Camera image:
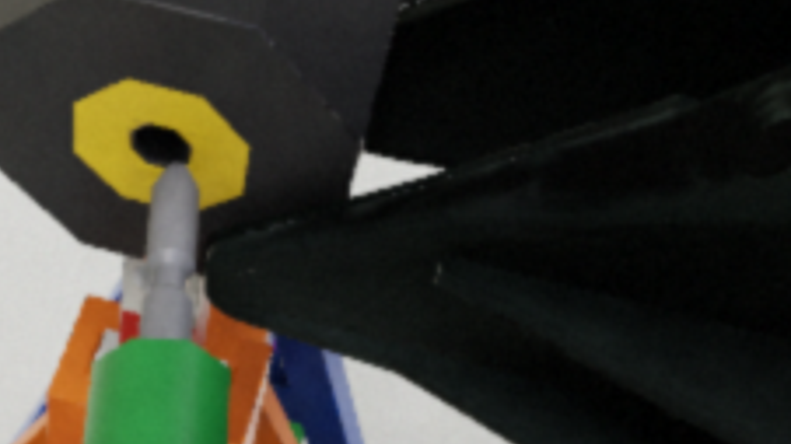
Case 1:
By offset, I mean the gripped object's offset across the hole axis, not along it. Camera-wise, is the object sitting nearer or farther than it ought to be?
farther

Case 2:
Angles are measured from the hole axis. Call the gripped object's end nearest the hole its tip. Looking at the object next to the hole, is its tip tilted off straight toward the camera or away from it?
Its tip is tilted off away from the camera.

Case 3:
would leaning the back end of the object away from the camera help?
yes

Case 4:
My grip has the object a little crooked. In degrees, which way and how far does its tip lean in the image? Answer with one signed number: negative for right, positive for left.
10°

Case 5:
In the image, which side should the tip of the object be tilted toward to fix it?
Right

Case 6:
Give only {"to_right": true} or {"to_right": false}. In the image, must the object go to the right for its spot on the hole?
{"to_right": false}

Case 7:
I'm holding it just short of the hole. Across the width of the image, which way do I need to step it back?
To the left.

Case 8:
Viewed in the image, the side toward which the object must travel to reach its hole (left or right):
Left
